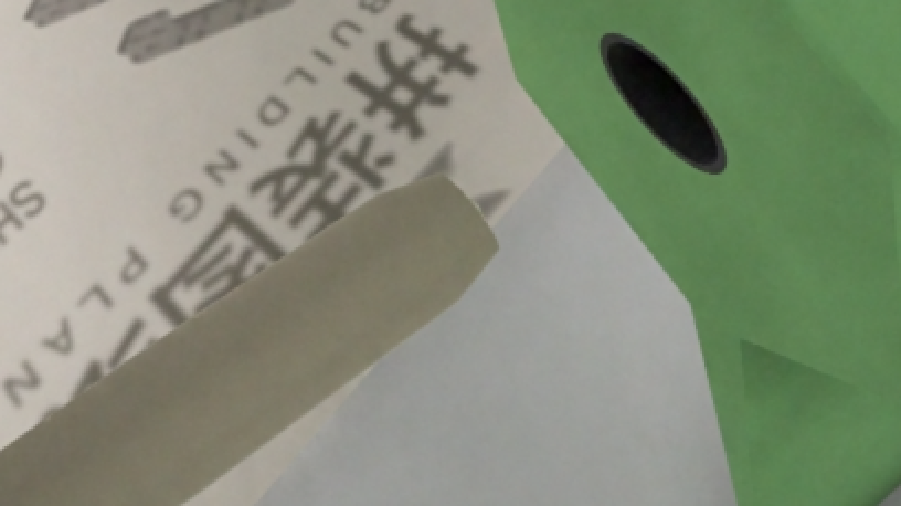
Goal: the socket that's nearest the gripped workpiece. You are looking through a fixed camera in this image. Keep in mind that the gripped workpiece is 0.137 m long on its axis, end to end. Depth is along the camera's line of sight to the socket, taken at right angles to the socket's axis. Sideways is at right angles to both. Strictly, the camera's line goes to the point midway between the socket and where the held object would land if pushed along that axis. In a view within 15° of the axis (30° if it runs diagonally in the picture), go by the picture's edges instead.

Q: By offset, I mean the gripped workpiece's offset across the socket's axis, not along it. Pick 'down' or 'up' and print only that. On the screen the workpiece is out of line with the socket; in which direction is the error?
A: up
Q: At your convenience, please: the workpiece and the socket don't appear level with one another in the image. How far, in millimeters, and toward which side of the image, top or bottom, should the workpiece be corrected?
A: Toward the bottom, 1.8 mm
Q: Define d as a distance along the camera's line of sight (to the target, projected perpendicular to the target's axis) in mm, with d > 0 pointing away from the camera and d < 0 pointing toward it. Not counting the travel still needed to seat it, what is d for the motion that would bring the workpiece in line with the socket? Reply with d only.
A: -5.7
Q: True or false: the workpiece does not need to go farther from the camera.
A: True
